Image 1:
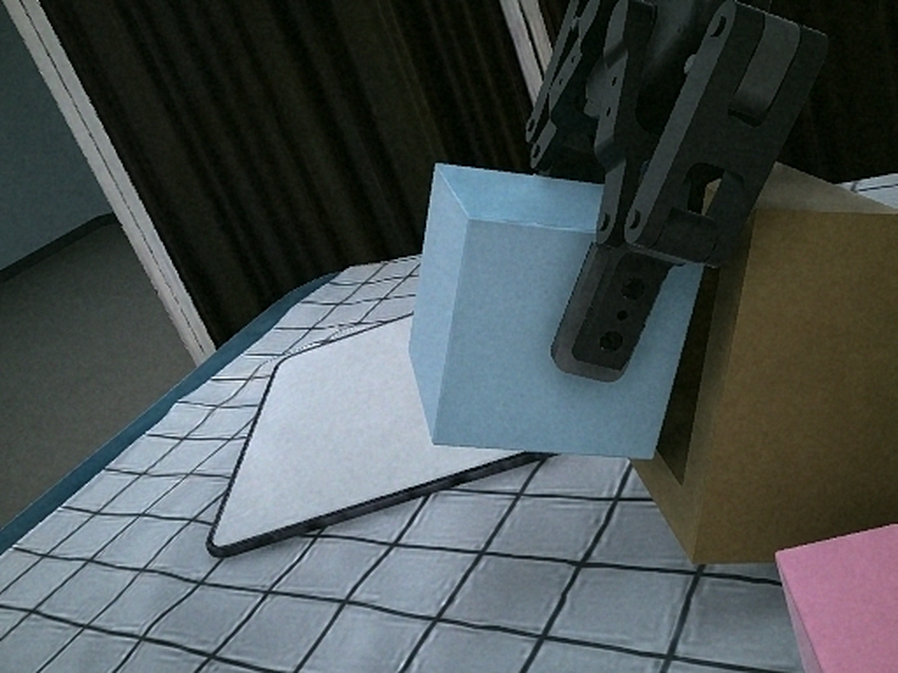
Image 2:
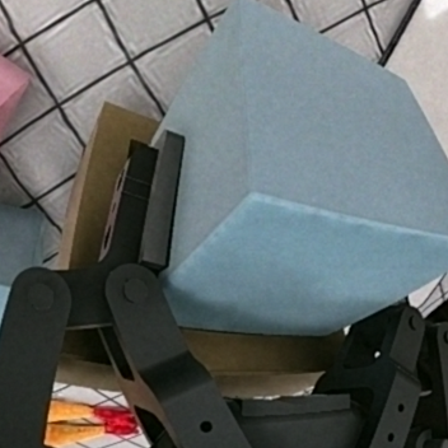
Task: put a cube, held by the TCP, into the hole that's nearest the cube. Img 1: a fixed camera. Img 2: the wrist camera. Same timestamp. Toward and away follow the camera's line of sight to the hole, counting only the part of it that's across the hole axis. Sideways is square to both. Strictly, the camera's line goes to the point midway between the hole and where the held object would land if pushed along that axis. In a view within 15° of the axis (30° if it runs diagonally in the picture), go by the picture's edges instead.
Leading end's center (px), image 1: (642, 315)
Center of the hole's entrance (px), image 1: (660, 329)
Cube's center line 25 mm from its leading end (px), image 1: (571, 308)
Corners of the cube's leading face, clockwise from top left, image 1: (631, 186), (714, 244), (655, 461), (590, 367)
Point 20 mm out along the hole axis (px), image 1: (601, 327)
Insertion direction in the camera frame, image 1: [0.99, 0.02, 0.12]
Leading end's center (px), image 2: (232, 241)
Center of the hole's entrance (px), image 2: (218, 238)
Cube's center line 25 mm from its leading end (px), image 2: (268, 206)
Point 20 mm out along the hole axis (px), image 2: (244, 209)
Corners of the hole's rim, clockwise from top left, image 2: (130, 137), (281, 187), (319, 336), (111, 317)
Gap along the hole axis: 5.5 mm
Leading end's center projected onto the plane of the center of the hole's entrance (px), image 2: (225, 248)
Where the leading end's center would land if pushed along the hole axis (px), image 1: (658, 315)

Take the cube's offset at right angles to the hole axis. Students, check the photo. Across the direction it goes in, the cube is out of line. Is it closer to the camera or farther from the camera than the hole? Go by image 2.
Closer

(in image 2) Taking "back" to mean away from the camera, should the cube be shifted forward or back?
back

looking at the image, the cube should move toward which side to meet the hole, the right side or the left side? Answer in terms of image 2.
the left side

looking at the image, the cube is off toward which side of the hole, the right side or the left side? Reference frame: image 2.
the right side

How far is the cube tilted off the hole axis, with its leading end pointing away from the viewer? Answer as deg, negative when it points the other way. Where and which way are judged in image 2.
5

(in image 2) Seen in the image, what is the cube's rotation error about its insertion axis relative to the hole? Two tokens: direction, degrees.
clockwise 2

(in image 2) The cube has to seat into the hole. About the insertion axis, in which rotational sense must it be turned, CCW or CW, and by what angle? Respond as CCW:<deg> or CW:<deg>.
CCW:2
